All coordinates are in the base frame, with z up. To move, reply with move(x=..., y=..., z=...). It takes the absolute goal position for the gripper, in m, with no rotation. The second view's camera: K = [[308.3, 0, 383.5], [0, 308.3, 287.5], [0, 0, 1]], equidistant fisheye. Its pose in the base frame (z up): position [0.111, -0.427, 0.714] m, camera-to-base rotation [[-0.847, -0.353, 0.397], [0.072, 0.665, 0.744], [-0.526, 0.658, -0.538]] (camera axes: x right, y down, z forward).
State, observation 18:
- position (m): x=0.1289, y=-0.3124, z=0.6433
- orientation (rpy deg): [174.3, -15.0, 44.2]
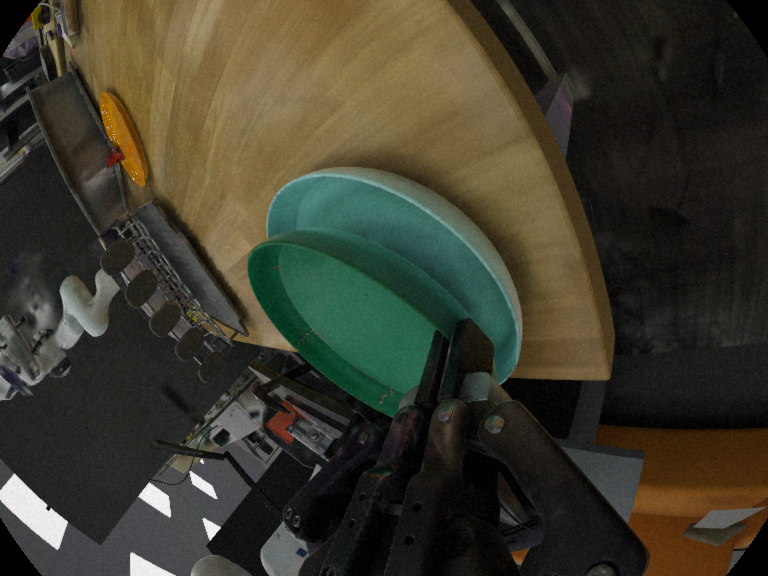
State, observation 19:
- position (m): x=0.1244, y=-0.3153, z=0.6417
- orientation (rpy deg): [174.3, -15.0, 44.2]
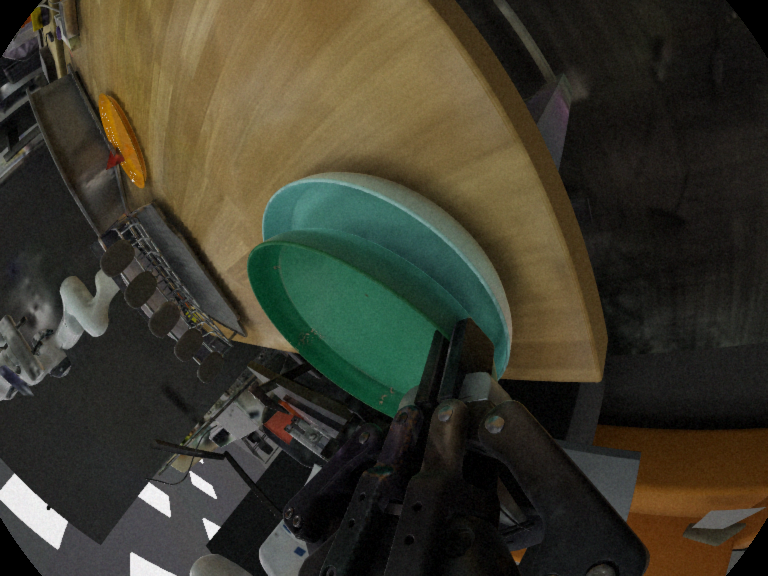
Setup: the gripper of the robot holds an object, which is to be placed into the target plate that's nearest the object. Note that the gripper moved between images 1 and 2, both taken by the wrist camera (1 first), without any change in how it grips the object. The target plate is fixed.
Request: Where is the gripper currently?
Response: x=0.1244, y=-0.3153, z=0.6417

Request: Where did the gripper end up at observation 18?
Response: x=0.1289, y=-0.3124, z=0.6433

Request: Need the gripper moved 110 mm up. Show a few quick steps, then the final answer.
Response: Now at x=0.1244, y=-0.3153, z=0.6417
Move by x=0.0000, y=0.0000, z=0.1100
x: 0.1244 + 0.0000 = 0.1244
y: -0.3153 + 0.0000 = -0.3153
z: 0.6417 + 0.1100 = 0.7517
Answer: move(x=0.1244, y=-0.3153, z=0.7517)
